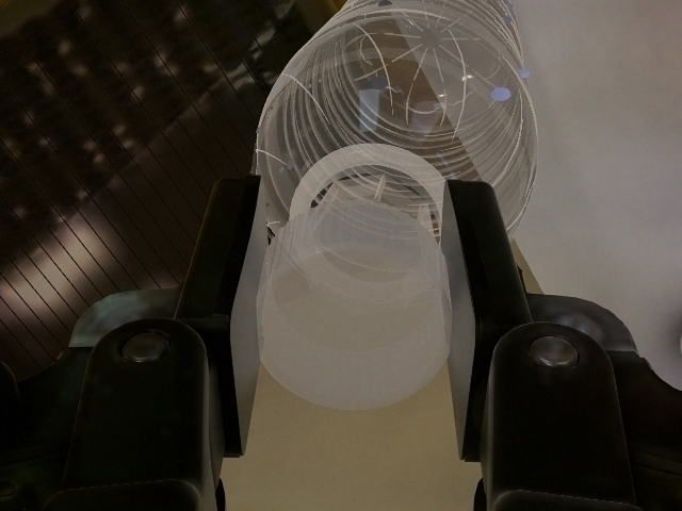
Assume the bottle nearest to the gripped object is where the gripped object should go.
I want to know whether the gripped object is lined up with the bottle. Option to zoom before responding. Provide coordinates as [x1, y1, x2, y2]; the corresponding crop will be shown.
[180, 140, 520, 480]
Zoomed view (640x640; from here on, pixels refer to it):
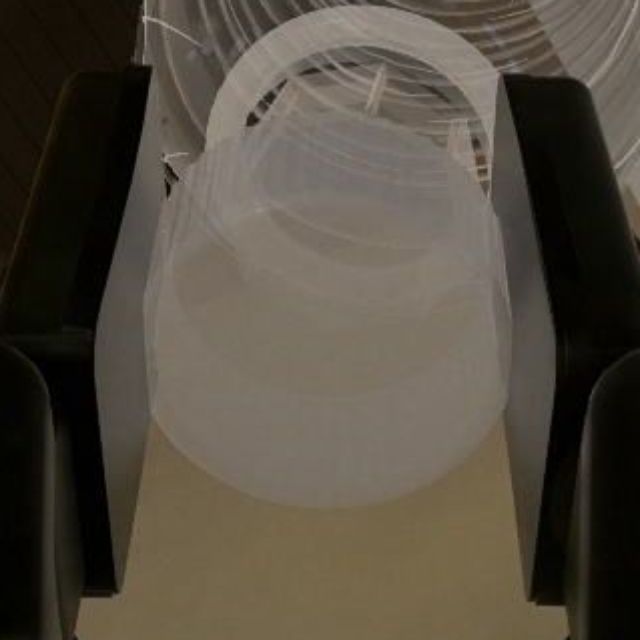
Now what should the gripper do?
Swing the gripped object's back end 7.7° left, pivoting on its leading end. Shift the gripped object 2.8 mm to the far side. Then push it straight on.
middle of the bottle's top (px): [347, 220]
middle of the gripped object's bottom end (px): [327, 270]
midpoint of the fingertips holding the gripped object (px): [326, 180]
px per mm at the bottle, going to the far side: 9.8
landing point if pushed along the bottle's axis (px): [351, 193]
